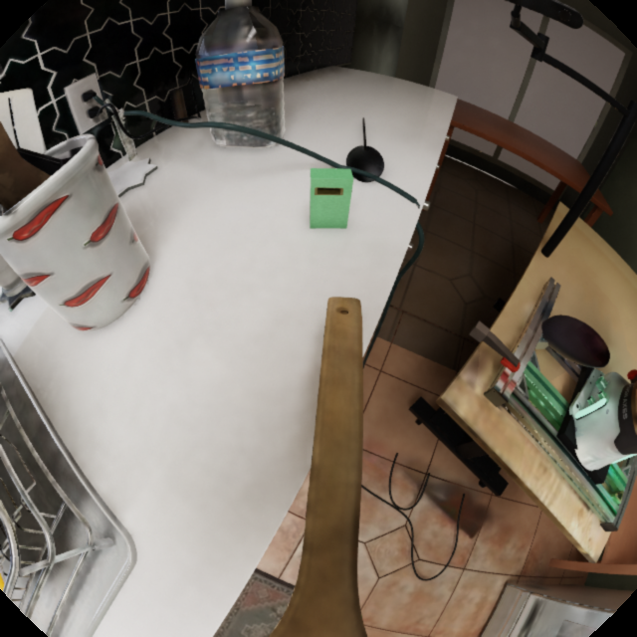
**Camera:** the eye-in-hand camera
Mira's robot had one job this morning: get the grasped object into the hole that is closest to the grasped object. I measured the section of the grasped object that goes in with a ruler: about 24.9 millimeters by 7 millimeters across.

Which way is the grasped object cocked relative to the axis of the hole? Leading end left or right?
Right

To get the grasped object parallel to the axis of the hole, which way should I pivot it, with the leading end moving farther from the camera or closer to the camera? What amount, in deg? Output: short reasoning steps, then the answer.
If it were straight, the grasped object would be seen about 56° from end-on
It's seen about 29° from end-on
Its back end leans 56 - 29 = 27° closer to the camera, so its leading end points farther from the camera
Answer: Closer, 27°

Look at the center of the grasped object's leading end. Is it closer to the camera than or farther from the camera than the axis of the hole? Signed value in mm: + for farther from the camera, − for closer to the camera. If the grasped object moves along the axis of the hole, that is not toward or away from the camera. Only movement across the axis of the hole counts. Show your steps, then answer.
Leading end at (344, 300), hole at (329, 191)
Gap along the axis ≈ 153.4 mm
Pushed straight in, it lands at (329, 188)
Its miss has a component of 2.5 px closer to the camera
Scale that way ≈ 0.72 px/mm
Offset = 2.5 / 0.72 = 3.5 mm
Answer: -3.5
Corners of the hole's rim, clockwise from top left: (317, 188), (341, 188), (340, 194), (317, 194)
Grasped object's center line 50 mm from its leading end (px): (342, 339)
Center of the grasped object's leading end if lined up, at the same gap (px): (343, 303)
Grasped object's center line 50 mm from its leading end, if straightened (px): (350, 360)
